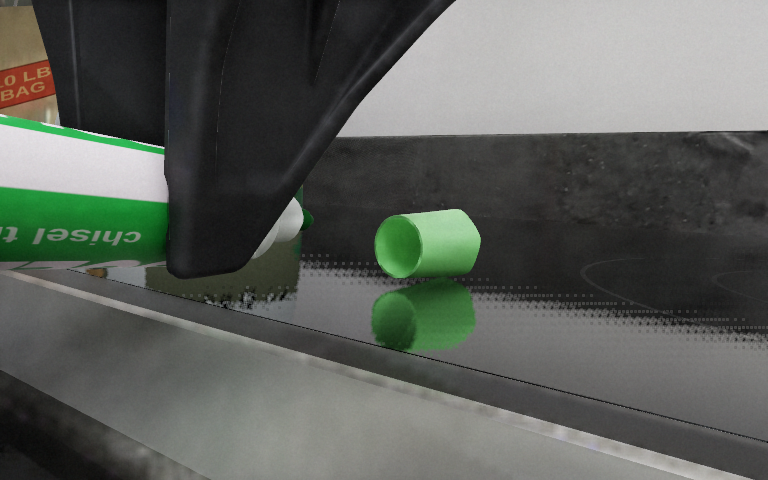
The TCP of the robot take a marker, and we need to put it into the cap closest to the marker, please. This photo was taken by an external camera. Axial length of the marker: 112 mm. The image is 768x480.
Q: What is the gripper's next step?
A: Swing the marker's rear end 3 deg down in the image and 13 deg away from the camera, pivoting on its leading end. Move the marker 7 mm down in the image and 3 mm away from the camera. Then push it straight in.
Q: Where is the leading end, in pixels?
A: [311, 220]
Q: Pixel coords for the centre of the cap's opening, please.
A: [397, 246]
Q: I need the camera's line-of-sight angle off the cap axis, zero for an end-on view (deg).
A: 40 deg
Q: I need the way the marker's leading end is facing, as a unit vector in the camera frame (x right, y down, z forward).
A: [0.48, 0.02, 0.88]
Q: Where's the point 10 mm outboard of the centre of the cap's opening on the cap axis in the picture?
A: [370, 248]
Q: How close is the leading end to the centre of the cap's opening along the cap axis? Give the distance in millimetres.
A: 31 mm
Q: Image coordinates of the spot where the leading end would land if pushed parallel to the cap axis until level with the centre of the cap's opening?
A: [406, 219]
